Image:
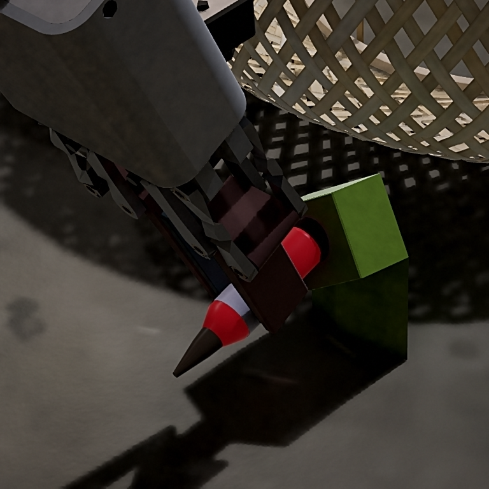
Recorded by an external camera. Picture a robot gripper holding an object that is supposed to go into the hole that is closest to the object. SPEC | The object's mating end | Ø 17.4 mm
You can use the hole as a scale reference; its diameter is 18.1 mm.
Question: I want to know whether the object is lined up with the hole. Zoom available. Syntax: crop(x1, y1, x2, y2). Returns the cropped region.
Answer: crop(200, 170, 380, 350)
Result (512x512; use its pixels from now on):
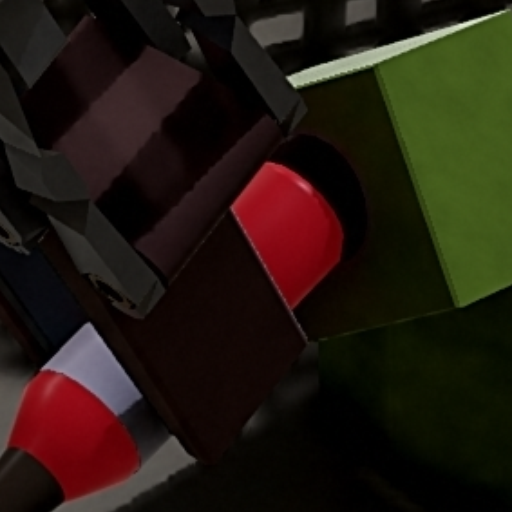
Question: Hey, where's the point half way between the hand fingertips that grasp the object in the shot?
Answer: [163, 342]
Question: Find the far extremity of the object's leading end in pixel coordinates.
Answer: [267, 211]
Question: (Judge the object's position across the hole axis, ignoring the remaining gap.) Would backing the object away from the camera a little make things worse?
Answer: No
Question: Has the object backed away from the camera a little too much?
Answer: No
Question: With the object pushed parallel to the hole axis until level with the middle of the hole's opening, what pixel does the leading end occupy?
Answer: [316, 198]
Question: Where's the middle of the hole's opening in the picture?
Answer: [313, 201]
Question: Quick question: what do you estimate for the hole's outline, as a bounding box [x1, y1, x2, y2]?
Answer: [261, 134, 366, 268]
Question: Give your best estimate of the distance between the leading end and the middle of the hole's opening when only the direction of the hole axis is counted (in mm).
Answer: 3 mm
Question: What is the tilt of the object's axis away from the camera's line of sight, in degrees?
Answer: 66 deg
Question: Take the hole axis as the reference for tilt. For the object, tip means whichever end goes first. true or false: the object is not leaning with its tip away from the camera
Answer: true
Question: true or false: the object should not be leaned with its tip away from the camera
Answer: false
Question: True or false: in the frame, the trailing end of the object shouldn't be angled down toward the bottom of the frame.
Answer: True
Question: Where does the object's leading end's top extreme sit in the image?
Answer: [255, 157]
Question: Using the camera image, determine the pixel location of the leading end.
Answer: [298, 206]
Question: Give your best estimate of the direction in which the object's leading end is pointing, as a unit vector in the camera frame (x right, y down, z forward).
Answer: [0.65, -0.65, 0.39]
